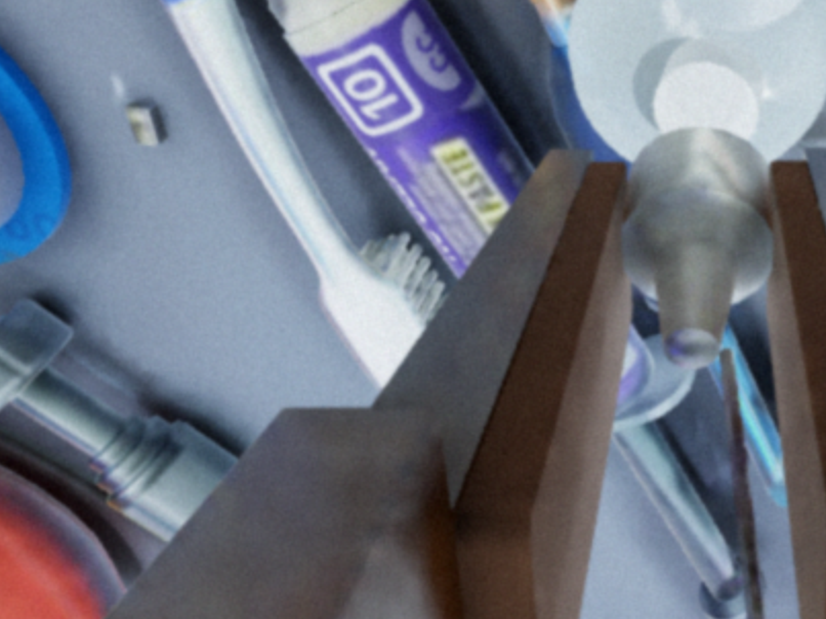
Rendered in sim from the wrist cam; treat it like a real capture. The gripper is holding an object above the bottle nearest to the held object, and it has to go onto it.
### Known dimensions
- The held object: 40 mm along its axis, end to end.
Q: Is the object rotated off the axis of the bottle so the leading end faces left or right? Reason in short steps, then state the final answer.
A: Leading end at (700, 187)
30 mm back along its center line: (685, 464)
If it were straight, that would be at (642, 439)
The difference has a component of 48.1 px right
At about 15.83 px/mm, that's 48.1 / 15.83 = 3.0 mm
Its rear end leans asin(3.0 / 30) = 6° that way, so its leading end points left
=> Left

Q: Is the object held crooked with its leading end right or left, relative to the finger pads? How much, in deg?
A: Right, 1°

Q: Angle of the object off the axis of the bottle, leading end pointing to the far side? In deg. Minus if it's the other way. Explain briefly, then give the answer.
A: Leading end at (700, 187)
30 mm back along its center line: (685, 464)
If it were straight, that would be at (642, 439)
The difference has a component of 17.6 px to the far side
At about 10.92 px/mm, that's 17.6 / 10.92 = 1.6 mm
Its rear end leans asin(1.6 / 30) = 3° that way, so its leading end points to the near side
=> -3

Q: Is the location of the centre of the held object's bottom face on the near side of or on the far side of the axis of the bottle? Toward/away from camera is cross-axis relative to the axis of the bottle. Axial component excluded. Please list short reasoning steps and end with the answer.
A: Leading end at (700, 187), bottle at (705, 111)
Gap along the axis ≈ 5.2 mm
Pushed straight on, it lands at (707, 158)
Its miss has a component of 46.1 px to the far side
Scale that way ≈ 9.47 px/mm
Offset = 46.1 / 9.47 = 4.9 mm
=> Far side

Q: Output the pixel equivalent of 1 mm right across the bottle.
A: 11.0
